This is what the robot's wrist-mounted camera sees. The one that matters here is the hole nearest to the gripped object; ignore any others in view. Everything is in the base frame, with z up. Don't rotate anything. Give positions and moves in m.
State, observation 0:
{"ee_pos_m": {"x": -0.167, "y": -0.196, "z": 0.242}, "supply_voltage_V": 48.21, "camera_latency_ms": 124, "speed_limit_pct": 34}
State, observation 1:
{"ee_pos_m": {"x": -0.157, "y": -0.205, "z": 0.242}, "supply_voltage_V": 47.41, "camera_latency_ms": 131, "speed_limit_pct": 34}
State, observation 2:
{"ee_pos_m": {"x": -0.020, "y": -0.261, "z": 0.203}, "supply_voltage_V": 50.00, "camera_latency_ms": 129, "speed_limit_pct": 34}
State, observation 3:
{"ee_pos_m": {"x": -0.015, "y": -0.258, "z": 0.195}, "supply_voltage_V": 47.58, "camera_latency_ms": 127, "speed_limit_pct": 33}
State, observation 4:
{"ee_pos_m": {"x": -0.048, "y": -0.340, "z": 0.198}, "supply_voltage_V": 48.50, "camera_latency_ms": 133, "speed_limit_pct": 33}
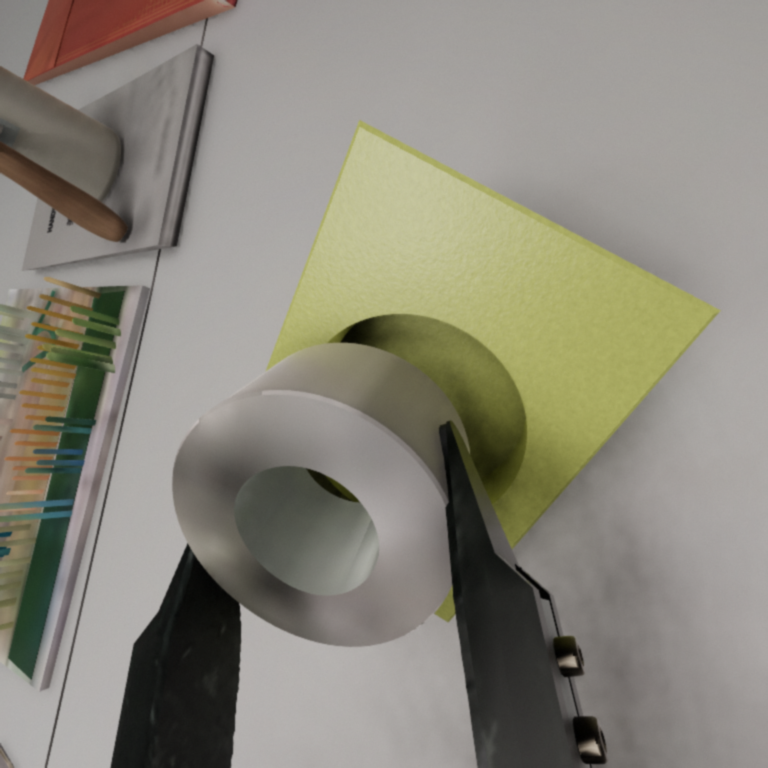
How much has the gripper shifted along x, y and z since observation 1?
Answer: {"x": 0.109, "y": -0.135, "z": -0.044}
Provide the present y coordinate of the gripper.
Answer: -0.340 m
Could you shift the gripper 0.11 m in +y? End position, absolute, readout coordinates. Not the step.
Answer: {"x": -0.048, "y": -0.230, "z": 0.198}
